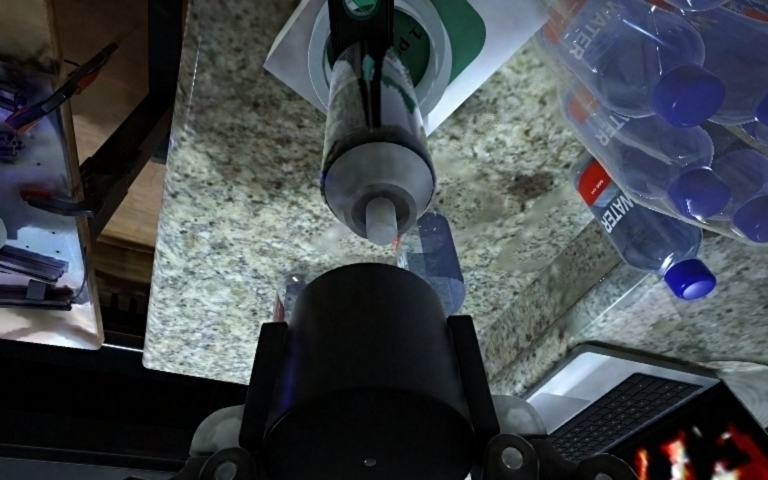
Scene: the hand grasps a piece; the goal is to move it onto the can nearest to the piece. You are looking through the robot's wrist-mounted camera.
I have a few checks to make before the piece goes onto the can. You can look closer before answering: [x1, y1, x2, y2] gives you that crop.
[180, 140, 520, 480]
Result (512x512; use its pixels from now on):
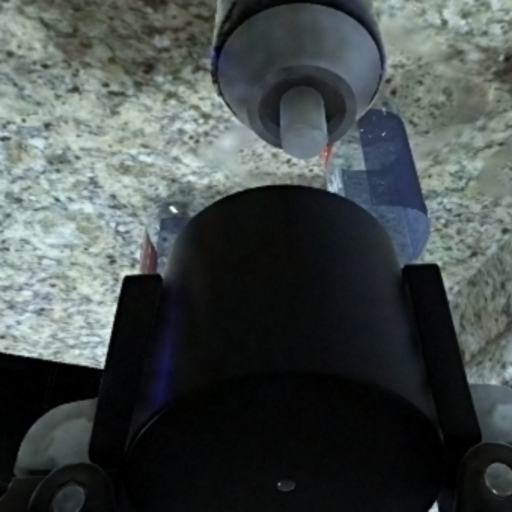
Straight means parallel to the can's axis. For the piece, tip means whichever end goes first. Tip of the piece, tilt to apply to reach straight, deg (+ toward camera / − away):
11°
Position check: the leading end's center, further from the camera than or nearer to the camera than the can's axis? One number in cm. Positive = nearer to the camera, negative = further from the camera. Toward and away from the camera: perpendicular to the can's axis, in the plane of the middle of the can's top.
-0.79
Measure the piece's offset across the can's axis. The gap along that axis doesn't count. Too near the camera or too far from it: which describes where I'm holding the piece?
Too far from it.
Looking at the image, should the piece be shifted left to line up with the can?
No
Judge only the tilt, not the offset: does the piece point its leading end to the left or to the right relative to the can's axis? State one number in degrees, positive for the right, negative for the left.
0
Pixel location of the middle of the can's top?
[304, 144]
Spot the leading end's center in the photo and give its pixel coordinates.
[283, 280]
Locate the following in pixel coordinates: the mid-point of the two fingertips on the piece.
[283, 285]
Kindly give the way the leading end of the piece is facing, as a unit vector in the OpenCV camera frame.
[-0.04, -0.50, 0.86]
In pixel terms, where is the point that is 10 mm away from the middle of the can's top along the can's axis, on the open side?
[306, 171]
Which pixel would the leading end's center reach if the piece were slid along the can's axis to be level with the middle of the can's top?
[280, 168]
